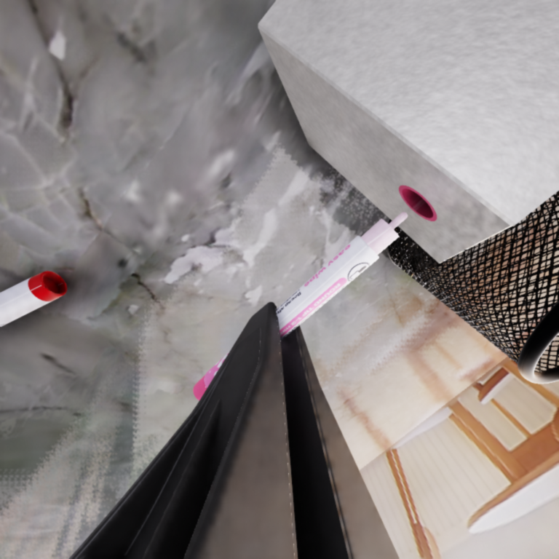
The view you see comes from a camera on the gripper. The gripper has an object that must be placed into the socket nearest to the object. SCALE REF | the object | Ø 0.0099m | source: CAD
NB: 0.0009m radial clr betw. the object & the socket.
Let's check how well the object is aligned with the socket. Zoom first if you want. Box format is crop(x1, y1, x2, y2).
crop(290, 170, 430, 310)
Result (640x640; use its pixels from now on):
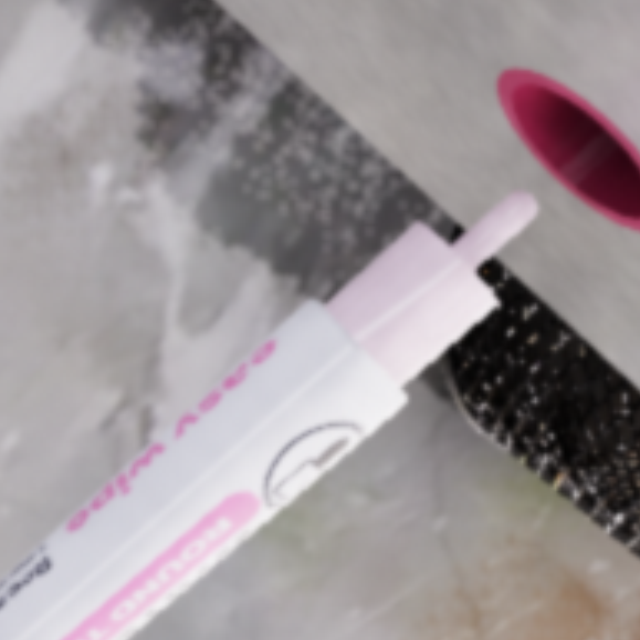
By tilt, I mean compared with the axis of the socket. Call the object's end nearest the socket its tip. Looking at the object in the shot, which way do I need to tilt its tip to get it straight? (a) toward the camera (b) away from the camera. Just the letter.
b
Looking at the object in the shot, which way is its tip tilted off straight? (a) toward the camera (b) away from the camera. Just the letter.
a
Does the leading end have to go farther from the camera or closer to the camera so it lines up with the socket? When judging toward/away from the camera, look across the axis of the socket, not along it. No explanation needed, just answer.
Closer
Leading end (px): (533, 195)
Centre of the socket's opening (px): (580, 152)
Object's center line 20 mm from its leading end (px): (298, 401)
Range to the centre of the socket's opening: 8.8 cm
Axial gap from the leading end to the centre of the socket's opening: 3.2 mm
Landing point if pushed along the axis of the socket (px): (572, 160)
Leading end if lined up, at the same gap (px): (540, 188)
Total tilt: 6 degrees
